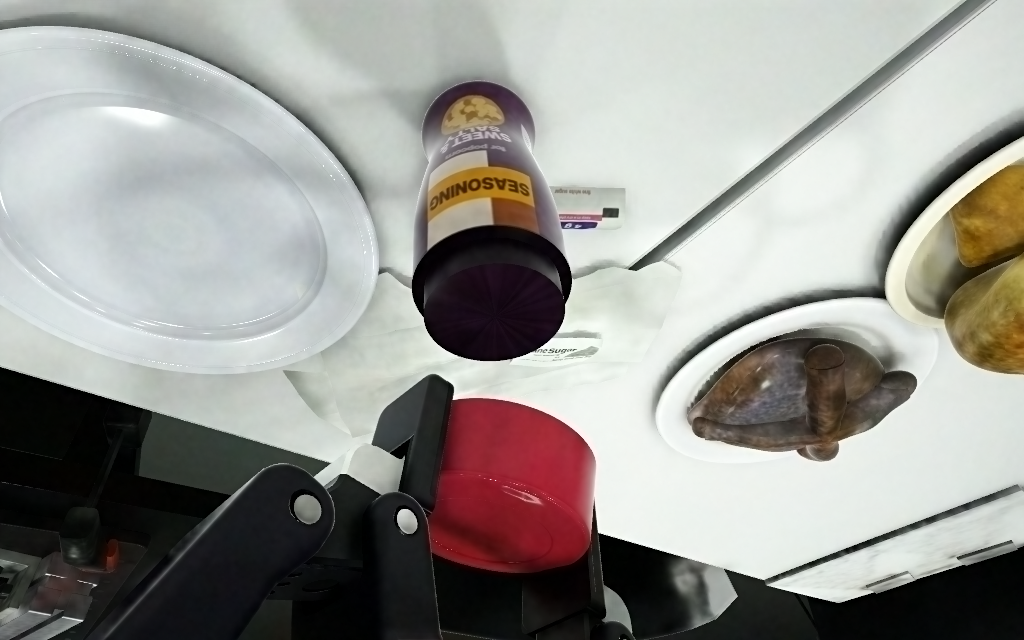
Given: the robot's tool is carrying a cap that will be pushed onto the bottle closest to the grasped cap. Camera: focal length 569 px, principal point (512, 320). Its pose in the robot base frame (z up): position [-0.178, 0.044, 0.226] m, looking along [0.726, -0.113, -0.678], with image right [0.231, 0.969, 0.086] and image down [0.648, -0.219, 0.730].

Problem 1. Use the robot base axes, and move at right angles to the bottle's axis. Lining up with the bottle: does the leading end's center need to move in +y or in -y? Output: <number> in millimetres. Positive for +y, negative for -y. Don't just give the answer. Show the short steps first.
Move right ≈ 1.9 mm, along [0.20, 0.98, 0.00]
Move away from the camera ≈ -9.2 mm, along [0.98, -0.20, 0.00]
y: 1.9 × 0.98 + -9.2 × -0.2 = 3.7 mm
So: 3.7

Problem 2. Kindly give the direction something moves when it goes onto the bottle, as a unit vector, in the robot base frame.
[0.00, 0.00, -1.00]

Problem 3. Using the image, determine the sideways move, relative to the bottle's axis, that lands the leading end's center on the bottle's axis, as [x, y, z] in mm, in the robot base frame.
[-8.6, 3.7, 0.0]

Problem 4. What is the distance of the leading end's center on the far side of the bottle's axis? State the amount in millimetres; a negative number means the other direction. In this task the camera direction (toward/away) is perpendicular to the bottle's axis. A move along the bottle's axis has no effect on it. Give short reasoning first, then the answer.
Leading end at (500, 456), bottle at (495, 316)
Gap along the axis ≈ 41.2 mm
Pushed straight on, it lands at (490, 337)
Its miss has a component of 20.3 px away from the camera
Scale that way ≈ 2.22 px/mm
Offset = 20.3 / 2.22 = 9.1 mm
So: 9.1

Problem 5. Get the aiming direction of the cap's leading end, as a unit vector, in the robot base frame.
[0.09, 0.23, -0.97]

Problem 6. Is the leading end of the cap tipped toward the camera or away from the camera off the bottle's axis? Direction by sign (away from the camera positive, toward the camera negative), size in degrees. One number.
3

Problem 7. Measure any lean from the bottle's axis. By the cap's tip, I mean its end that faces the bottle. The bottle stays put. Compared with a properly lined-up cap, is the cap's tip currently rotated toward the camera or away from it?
The tip is rotated 3° away from the camera.

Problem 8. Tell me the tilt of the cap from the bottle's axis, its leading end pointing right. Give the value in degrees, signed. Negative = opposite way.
14

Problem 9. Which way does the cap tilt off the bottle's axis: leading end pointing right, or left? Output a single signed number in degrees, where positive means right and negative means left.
14

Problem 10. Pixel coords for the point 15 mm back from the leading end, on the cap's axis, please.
(489, 510)

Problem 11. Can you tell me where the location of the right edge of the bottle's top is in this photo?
(566, 310)

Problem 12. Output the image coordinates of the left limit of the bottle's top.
(423, 322)

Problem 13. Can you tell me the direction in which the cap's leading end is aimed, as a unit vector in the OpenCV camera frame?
[0.17, -0.70, 0.70]

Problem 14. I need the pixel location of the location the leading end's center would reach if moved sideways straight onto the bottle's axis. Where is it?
(506, 437)

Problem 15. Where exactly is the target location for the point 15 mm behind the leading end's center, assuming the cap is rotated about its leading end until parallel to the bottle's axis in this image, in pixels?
(504, 511)

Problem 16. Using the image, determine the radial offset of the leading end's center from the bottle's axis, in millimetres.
9.3 mm
